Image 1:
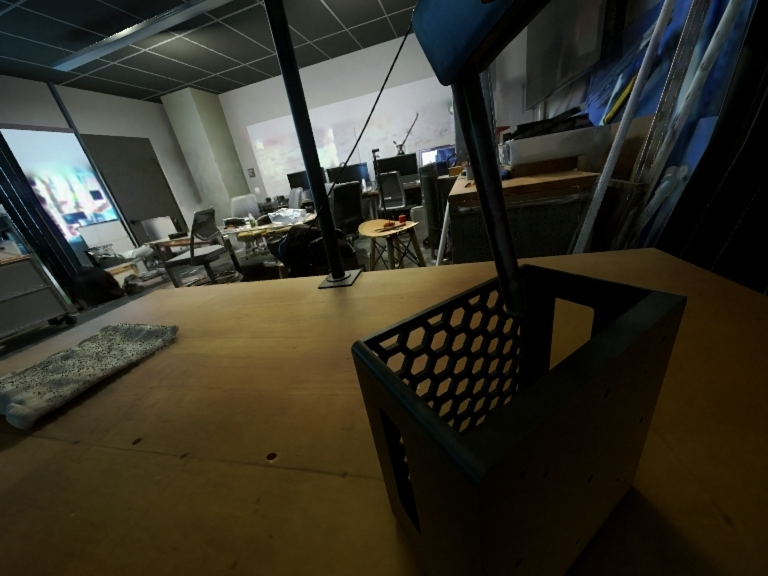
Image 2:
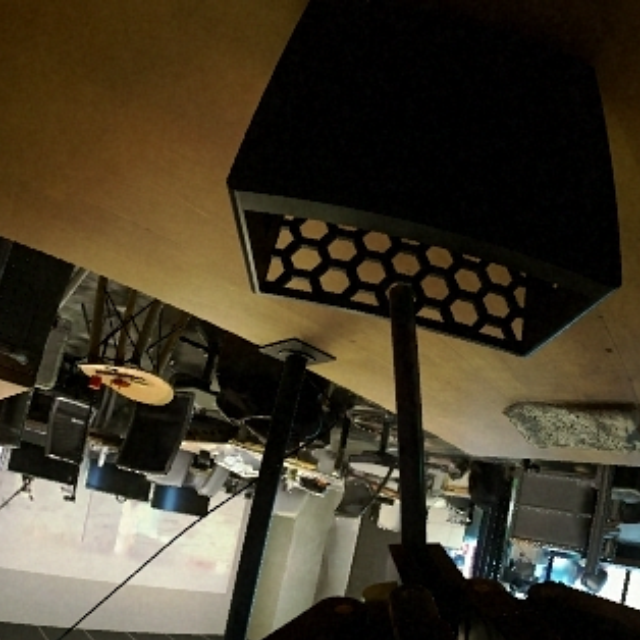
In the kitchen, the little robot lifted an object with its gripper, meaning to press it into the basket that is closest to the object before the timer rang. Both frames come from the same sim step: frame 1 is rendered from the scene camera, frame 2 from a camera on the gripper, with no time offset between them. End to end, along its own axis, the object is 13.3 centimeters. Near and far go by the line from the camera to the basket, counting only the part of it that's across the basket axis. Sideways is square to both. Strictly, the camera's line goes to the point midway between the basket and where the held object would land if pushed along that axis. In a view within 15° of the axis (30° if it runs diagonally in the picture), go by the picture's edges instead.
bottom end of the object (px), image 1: (517, 311)
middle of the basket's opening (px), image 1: (507, 316)
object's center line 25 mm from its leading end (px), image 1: (506, 265)
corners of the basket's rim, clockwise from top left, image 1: (362, 342), (527, 265), (654, 291), (462, 438)
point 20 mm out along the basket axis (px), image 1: (508, 277)
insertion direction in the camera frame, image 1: [0.16, 0.91, 0.39]
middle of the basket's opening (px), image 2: (409, 287)
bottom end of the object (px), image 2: (400, 287)
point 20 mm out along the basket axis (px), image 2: (401, 333)
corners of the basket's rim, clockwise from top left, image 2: (242, 209), (594, 298), (523, 354), (259, 292)
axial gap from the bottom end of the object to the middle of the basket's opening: 2.4 mm
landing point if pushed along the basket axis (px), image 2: (401, 282)
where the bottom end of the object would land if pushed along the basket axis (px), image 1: (516, 315)
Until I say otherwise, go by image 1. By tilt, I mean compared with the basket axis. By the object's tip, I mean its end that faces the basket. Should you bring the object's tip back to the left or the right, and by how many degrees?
The left, 10.2°
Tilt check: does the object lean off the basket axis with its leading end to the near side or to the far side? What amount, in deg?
9.7° to the far side
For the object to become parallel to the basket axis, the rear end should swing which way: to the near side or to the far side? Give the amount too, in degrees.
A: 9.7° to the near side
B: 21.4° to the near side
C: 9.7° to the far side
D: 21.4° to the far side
C
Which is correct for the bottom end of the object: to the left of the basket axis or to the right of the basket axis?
right
